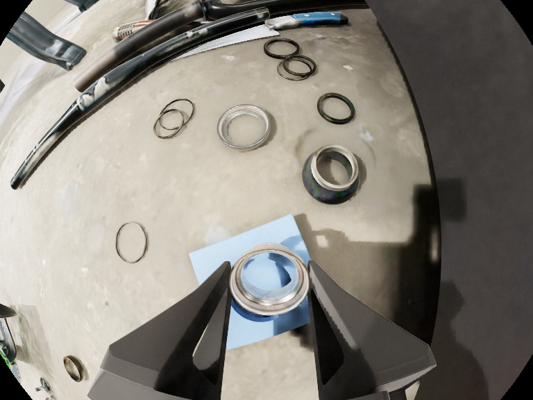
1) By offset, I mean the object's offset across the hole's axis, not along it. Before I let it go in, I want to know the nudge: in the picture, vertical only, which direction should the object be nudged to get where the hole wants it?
Down
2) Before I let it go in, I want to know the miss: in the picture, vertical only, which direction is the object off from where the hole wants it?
Up
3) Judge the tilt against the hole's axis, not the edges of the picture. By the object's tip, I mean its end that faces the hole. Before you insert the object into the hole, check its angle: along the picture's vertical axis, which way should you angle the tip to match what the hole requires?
Down
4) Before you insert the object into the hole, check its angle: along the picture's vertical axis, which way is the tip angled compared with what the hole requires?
Up
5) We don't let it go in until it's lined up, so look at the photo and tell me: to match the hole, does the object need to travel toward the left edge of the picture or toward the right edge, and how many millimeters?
Toward the left edge, 6.8 mm
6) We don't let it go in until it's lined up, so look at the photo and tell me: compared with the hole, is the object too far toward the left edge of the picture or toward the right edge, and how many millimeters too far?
Toward the right edge, 6.8 mm
